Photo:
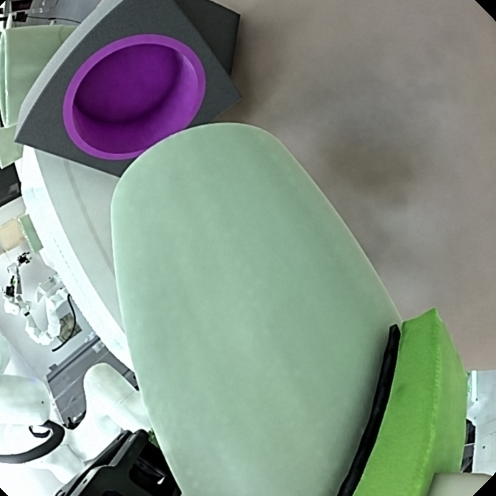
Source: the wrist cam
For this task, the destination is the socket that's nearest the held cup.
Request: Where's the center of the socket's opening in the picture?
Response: (137, 104)
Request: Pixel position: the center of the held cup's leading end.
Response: (203, 196)
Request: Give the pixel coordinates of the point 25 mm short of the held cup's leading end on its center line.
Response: (228, 257)
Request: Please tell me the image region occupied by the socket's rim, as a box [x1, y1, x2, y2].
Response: [72, 43, 197, 153]
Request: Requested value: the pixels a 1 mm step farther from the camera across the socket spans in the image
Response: 1.4
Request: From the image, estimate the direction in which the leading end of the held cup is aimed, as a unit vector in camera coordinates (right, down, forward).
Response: [-0.38, -0.86, 0.34]
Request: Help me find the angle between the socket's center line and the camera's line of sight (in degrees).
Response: 34
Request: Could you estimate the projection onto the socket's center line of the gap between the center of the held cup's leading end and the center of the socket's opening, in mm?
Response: 74.7
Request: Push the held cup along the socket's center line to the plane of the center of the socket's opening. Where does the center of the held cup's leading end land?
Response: (145, 95)
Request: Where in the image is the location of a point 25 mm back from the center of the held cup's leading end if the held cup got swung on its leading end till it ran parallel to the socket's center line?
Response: (238, 255)
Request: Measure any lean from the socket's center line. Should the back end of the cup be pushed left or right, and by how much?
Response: Right, 7°
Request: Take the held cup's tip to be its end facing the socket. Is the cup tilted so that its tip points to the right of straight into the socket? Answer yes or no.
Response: yes
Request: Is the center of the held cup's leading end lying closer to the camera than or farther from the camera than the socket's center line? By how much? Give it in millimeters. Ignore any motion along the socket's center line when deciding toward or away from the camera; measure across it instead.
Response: 2.9 mm closer
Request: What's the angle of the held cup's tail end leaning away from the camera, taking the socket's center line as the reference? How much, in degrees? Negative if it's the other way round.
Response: -6
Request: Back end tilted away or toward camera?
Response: toward
